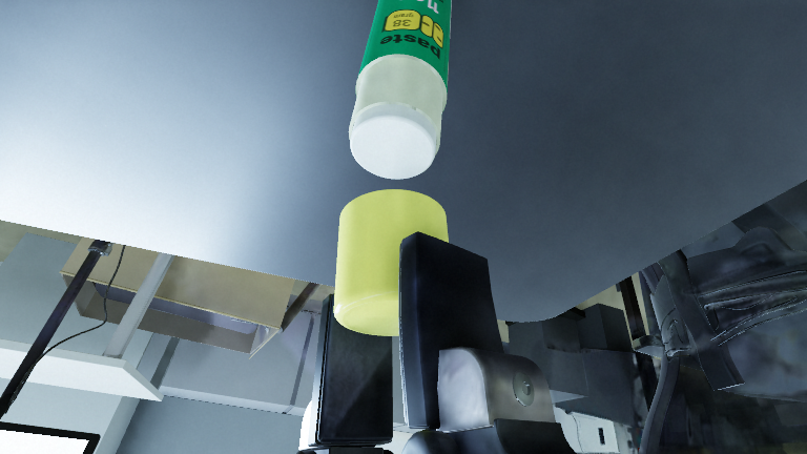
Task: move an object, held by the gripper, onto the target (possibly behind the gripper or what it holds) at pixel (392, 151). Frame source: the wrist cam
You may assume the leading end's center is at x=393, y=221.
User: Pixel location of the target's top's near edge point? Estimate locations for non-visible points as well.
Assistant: x=396, y=117
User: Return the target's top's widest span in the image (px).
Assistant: 87 px
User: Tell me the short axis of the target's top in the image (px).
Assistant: 62 px
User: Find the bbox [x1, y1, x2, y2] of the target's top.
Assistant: [349, 117, 435, 180]
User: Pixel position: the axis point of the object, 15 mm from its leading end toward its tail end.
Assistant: x=394, y=268
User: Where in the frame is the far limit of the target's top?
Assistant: x=388, y=180
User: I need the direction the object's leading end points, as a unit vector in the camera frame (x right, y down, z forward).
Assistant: [-0.03, -0.84, 0.54]
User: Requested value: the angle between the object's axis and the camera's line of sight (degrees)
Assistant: 56 degrees
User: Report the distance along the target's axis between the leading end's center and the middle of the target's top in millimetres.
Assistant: 15.7 mm
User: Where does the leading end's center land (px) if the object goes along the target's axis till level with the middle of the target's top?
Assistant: x=398, y=181
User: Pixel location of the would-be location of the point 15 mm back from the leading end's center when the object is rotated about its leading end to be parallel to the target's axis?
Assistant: x=386, y=267
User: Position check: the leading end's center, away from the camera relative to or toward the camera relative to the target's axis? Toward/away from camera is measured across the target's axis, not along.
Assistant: away
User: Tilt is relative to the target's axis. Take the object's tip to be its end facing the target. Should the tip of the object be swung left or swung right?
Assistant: It should be swung right.
